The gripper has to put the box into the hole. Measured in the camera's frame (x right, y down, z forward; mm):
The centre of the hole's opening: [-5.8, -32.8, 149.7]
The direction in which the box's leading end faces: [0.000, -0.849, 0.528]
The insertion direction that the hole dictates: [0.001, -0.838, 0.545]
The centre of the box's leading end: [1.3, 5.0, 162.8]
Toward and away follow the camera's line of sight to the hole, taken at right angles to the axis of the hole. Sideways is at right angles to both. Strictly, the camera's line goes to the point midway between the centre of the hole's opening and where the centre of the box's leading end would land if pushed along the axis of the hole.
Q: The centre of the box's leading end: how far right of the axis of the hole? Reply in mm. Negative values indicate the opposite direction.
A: 7.8
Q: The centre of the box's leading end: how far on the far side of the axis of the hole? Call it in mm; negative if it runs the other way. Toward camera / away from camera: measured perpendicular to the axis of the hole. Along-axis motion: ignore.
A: 31.4
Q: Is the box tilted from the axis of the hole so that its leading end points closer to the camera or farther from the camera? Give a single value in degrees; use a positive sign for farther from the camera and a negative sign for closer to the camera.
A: -1
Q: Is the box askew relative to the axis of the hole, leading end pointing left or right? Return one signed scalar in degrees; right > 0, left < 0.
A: 0
